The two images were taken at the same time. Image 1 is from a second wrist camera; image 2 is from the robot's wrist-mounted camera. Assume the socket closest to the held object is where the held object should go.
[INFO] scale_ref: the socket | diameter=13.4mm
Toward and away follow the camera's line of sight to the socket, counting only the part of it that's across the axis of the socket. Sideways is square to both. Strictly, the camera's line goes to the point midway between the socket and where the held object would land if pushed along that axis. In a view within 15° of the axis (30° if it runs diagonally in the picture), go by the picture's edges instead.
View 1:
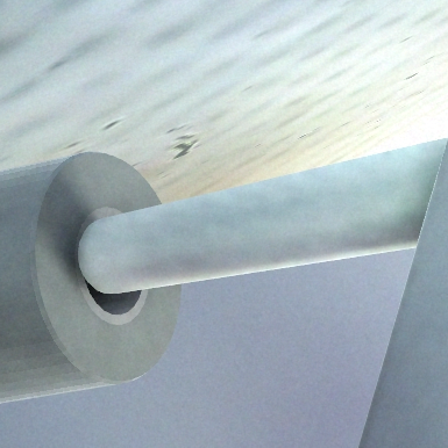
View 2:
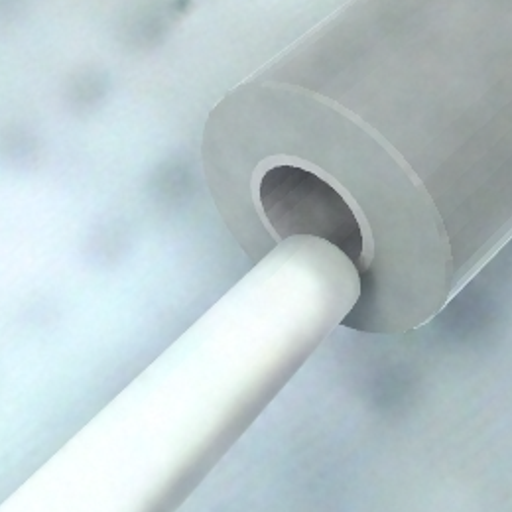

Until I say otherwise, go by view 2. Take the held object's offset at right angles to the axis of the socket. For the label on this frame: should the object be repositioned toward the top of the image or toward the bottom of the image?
Top
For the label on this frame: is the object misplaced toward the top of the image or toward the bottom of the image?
Bottom
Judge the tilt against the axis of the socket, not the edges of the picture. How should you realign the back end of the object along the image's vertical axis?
Tilt it up
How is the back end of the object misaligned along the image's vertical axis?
Tilted down
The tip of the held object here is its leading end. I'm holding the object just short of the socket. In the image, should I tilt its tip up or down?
Down
